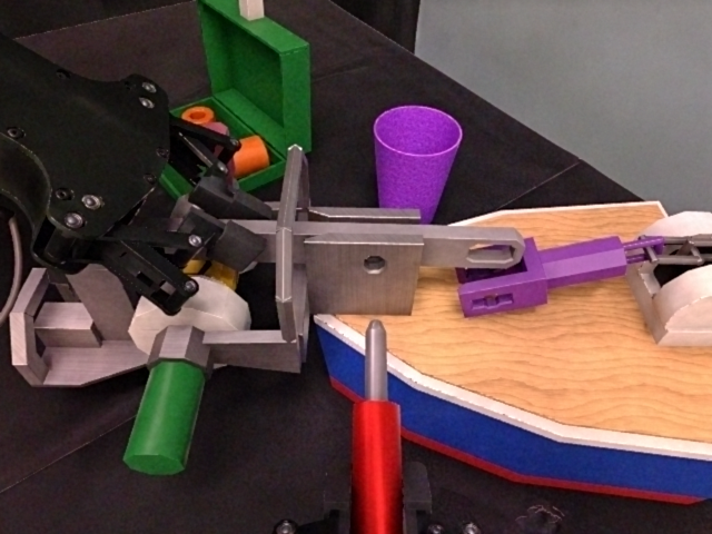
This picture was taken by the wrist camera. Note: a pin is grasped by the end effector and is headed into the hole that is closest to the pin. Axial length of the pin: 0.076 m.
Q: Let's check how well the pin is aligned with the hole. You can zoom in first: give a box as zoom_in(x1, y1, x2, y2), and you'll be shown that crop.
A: zoom_in(300, 220, 490, 410)
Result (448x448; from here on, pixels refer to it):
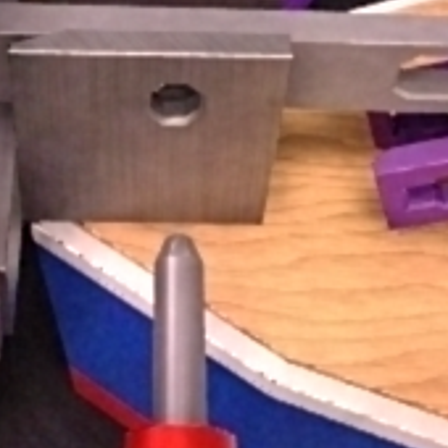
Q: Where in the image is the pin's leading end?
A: (178, 238)
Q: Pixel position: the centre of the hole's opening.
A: (175, 104)
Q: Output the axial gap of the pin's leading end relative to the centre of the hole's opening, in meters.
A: 0.0321 m
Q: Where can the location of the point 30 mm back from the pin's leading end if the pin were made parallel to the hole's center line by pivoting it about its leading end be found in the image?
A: (181, 405)
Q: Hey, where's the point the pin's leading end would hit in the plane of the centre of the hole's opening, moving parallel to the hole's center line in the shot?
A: (175, 93)
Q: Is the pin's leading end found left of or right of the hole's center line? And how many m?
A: 0.0000 m
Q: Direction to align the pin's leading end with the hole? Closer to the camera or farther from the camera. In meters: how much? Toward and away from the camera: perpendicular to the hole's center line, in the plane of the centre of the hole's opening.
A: farther, 0.0030 m
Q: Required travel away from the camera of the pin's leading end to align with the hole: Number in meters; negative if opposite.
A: +0.0030
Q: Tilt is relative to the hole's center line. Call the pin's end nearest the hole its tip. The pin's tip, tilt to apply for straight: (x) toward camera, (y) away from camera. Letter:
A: y
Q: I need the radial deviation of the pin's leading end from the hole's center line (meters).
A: 0.0030 m
